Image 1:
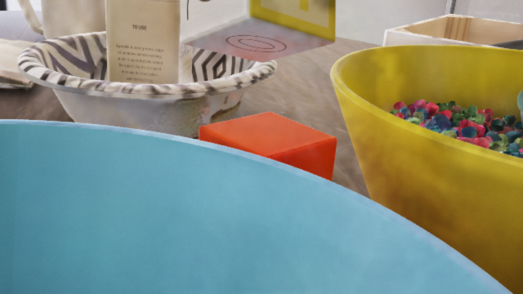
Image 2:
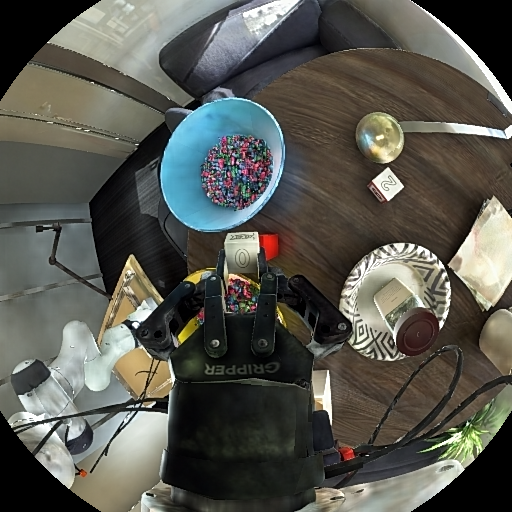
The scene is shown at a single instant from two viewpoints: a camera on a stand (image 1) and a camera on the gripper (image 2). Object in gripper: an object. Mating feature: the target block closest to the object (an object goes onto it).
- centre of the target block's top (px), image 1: [268, 131]
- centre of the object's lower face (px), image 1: [256, 44]
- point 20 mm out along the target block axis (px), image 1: [273, 62]
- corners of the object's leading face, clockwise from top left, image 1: [178, 44], [248, 17], [337, 43], [262, 64]
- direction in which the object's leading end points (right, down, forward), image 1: [-0.02, 1.00, -0.09]
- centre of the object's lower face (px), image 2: [243, 246]
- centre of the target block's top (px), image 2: [251, 249]
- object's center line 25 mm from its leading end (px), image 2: [242, 256]
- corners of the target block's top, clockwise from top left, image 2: [239, 236], [263, 235], [264, 262], [240, 261]
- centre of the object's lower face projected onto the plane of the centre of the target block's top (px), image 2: [252, 244]
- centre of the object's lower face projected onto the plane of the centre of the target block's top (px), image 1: [250, 133]

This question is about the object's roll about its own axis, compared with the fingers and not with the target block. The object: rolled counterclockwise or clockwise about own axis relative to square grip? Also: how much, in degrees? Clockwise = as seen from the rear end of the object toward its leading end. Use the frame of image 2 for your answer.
clockwise, 1°

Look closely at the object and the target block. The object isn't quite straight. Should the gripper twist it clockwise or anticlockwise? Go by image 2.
anticlockwise

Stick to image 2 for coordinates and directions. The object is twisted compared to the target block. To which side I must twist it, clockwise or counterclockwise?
Counterclockwise

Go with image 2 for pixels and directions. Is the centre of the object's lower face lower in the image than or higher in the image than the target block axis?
higher

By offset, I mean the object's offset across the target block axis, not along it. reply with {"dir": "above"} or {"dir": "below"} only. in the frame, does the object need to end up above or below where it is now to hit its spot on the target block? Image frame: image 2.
{"dir": "below"}

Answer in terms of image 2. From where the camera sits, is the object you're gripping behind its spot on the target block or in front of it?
In front

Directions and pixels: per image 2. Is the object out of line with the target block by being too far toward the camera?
Yes

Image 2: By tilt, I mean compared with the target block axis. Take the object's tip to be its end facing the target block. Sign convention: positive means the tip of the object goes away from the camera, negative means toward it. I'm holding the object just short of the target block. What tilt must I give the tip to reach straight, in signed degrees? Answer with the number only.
-19

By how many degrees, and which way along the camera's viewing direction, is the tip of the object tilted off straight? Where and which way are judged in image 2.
19° away from the camera
